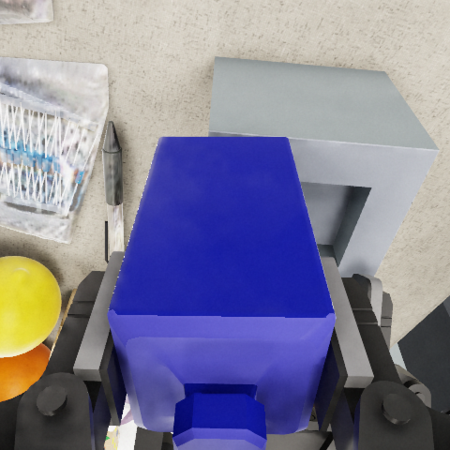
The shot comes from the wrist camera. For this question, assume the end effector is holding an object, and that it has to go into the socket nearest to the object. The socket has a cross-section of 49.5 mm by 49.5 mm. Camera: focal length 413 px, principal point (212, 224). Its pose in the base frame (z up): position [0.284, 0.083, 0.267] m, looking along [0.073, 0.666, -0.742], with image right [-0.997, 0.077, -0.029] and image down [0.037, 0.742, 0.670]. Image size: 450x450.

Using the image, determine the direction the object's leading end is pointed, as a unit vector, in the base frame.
[0.01, 0.08, -1.00]
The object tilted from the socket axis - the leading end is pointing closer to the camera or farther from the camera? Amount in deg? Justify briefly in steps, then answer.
If it were straight, the object would be seen about 37° from end-on
It's seen about 33° from end-on
Its rear end leans 37 - 33 = 4° closer to the camera, so its leading end points farther from the camera
Answer: farther, 4°
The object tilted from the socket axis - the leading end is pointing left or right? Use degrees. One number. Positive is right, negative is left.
-1
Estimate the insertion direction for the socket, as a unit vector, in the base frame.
[0.00, 0.00, -1.00]
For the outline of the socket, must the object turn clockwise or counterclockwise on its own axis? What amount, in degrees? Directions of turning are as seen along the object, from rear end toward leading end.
clockwise, 5°
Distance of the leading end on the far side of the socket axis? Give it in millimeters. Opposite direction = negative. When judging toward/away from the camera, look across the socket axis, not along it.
-36.8
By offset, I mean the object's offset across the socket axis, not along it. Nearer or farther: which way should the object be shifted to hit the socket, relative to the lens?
Farther
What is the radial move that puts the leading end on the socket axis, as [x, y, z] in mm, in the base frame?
[-32.2, 34.2, 0.0]
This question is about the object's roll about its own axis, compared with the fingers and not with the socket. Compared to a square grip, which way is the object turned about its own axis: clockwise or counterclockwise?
counterclockwise
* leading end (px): (223, 190)
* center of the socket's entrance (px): (299, 226)
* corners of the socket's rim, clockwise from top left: (252, 177), (372, 186), (338, 267), (238, 259)
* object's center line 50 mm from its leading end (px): (221, 289)
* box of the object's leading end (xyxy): [158, 135, 289, 237]
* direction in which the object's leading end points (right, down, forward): [0.03, -0.61, 0.79]
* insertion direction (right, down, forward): [0.03, -0.67, 0.74]
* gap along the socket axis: 16.1 mm
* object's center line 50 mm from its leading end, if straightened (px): (221, 298)
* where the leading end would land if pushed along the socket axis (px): (223, 166)
